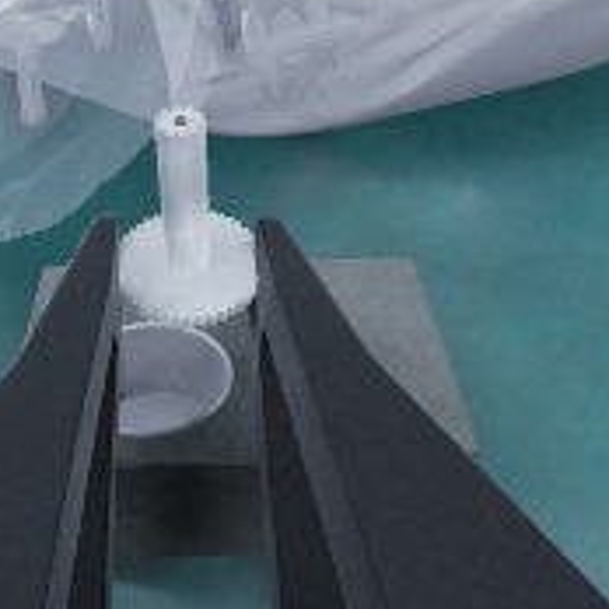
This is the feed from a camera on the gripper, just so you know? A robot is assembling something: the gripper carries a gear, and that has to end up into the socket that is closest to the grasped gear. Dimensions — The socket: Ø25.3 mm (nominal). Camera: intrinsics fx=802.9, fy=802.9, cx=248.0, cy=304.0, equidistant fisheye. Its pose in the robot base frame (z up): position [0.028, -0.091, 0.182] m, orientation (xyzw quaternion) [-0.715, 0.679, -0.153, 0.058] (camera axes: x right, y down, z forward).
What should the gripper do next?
Swing the gear's tail end 13° farther from the camera, pivoting on its leading end. Shift the gear 7.0 mm left and 6.0 mm farther from the camera. Then guide it straight in.

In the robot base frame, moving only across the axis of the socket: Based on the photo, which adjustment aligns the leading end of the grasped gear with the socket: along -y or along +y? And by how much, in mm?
7.3 mm +y

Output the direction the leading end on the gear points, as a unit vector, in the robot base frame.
[-0.37, -0.12, -0.92]

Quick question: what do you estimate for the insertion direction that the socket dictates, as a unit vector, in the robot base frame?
[-0.57, -0.12, -0.81]
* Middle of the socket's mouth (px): [149, 374]
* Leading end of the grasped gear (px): [188, 275]
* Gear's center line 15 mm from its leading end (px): [184, 197]
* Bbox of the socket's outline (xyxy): [73, 325, 226, 430]
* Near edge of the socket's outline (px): [152, 430]
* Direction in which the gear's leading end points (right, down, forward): [-0.02, 0.63, 0.78]
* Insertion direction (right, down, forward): [-0.01, 0.79, 0.61]
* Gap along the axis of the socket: 23.8 mm
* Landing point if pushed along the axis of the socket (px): [194, 396]
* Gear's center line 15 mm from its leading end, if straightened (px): [184, 182]
